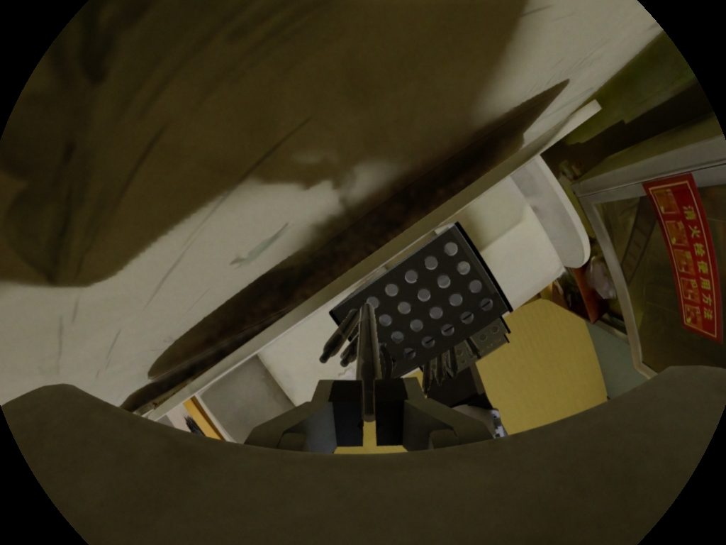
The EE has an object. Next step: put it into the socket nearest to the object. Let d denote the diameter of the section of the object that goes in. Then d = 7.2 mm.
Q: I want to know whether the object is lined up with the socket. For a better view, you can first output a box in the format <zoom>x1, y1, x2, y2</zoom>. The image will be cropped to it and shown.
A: <zoom>320, 240, 420, 340</zoom>
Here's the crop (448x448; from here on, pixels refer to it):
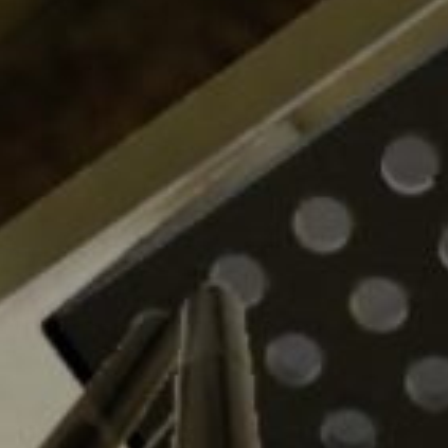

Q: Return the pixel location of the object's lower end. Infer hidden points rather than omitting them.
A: x=212, y=288

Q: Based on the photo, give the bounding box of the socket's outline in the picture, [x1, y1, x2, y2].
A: [209, 254, 264, 309]

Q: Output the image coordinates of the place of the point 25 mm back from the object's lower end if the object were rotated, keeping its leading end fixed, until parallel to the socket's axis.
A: x=180, y=325

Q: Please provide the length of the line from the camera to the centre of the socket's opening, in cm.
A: 23.4 cm

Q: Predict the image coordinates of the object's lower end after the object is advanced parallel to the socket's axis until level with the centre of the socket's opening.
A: x=229, y=269

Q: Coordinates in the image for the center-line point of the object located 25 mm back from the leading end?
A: x=213, y=328

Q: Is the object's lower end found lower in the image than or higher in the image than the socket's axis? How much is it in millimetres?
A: Higher, 2.4 mm

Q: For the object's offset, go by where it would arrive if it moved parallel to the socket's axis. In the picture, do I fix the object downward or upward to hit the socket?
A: Fix it downward in the picture.

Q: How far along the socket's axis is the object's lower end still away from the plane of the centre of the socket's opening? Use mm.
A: 15.7 mm

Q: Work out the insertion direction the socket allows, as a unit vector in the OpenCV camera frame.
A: [0.22, -0.13, 0.97]

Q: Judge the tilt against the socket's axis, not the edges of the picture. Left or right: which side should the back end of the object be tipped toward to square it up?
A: Left

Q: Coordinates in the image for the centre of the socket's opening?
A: x=237, y=282
